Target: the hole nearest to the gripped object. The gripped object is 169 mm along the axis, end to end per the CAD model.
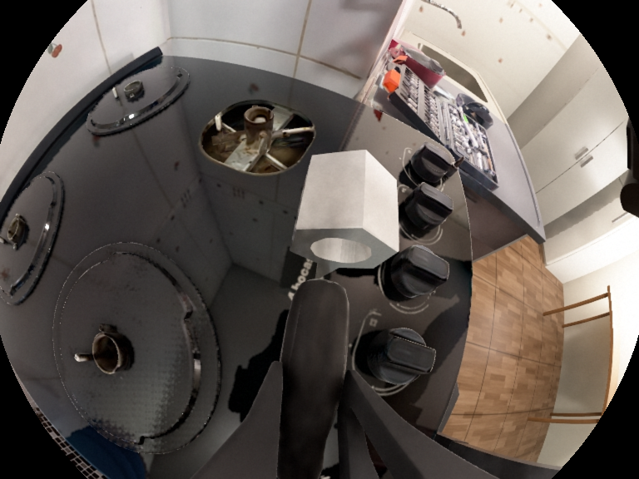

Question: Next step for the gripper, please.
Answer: Tilt the gripped object's rear end 6° further from the camera, pivoting on its leading end. Shift the gripped object 6.3 mm to the right. Then guide it straight in.

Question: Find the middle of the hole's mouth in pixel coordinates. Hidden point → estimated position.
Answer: (340, 251)

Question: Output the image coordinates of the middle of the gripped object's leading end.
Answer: (322, 284)

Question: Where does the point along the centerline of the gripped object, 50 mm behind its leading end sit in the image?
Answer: (308, 398)

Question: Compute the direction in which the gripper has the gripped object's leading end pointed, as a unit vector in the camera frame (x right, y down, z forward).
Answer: [0.12, -0.85, 0.51]

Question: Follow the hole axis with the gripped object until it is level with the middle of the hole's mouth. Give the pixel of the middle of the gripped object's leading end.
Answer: (327, 250)
